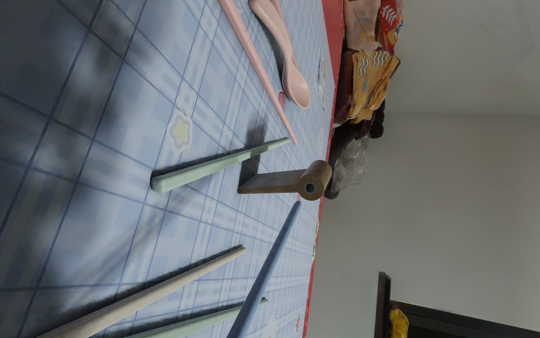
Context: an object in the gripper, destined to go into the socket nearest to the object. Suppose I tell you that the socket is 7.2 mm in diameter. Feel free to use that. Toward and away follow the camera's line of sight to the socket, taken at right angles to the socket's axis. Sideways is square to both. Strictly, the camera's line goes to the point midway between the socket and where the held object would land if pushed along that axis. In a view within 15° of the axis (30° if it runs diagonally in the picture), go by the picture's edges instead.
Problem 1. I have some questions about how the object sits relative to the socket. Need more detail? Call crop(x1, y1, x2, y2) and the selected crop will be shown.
crop(250, 160, 350, 260)
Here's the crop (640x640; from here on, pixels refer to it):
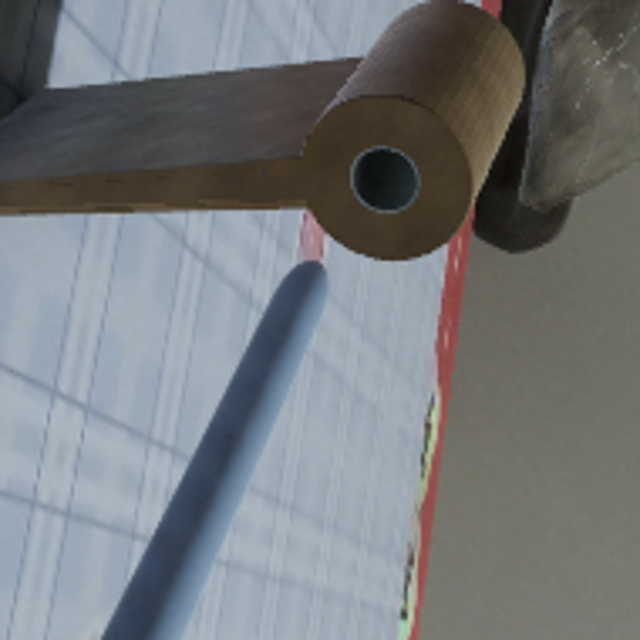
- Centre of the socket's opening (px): (384, 180)
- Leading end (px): (316, 265)
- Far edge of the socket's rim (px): (369, 205)
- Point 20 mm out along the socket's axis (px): (343, 249)
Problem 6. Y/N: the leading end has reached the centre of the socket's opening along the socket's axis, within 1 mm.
No
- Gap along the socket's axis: 22.9 mm
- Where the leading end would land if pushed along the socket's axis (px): (365, 184)
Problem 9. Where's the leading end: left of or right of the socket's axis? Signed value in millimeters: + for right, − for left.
-1.5
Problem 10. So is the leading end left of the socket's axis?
Yes
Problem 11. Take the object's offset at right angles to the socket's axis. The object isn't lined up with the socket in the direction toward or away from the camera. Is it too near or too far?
Too far
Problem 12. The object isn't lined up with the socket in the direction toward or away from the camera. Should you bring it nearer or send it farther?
Nearer
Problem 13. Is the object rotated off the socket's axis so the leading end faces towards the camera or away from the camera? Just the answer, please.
Towards
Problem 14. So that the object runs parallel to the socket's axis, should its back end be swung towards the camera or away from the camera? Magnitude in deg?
Towards, 10 degrees
